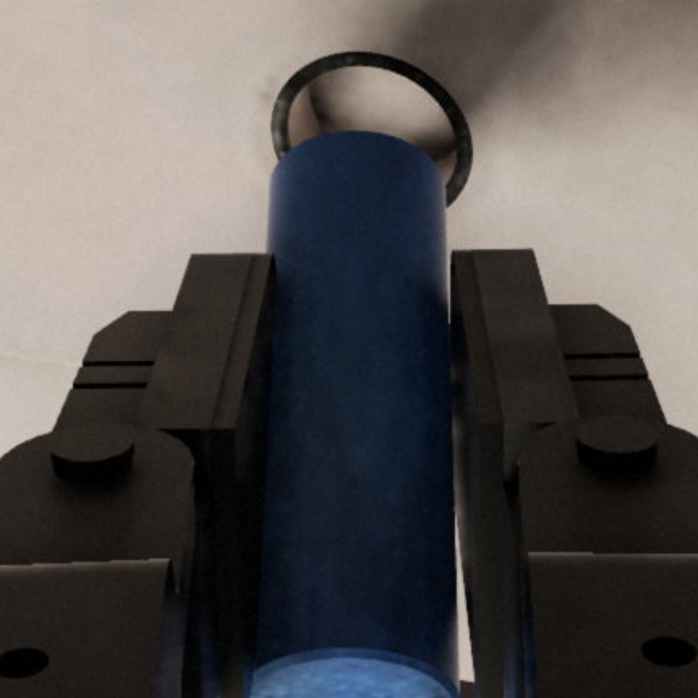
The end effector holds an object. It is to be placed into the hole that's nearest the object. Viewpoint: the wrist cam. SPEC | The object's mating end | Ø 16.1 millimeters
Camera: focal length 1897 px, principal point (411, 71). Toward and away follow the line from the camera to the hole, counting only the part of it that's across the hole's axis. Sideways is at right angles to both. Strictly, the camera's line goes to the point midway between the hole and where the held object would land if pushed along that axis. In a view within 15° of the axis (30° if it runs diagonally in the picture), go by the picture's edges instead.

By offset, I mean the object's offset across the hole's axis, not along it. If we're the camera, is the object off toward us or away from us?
toward us
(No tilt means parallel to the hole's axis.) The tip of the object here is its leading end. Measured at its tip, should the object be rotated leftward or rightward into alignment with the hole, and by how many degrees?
Rightward, 17°
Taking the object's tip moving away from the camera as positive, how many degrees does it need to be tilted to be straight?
11°
